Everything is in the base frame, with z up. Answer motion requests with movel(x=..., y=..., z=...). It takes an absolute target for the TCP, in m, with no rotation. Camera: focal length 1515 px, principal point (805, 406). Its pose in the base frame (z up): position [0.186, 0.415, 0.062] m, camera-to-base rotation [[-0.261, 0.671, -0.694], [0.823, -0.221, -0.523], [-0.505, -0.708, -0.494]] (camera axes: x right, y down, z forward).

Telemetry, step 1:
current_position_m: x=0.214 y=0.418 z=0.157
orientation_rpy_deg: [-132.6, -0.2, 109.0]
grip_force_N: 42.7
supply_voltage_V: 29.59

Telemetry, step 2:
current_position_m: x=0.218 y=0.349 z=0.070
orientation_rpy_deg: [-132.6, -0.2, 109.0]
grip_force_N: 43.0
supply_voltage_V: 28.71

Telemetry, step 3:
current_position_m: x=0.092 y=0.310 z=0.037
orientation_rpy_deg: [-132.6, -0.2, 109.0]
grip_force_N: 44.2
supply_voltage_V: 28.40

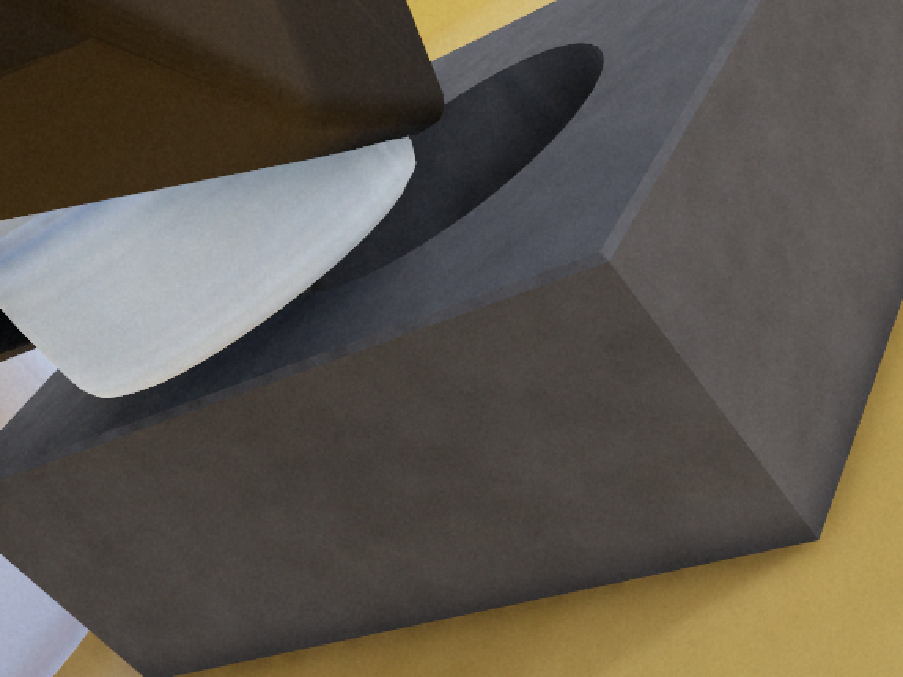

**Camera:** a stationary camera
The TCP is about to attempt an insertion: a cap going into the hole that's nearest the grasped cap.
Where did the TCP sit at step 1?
x=0.214 y=0.418 z=0.157
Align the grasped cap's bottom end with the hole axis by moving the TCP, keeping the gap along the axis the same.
movel(x=0.076, y=0.319, z=0.037)
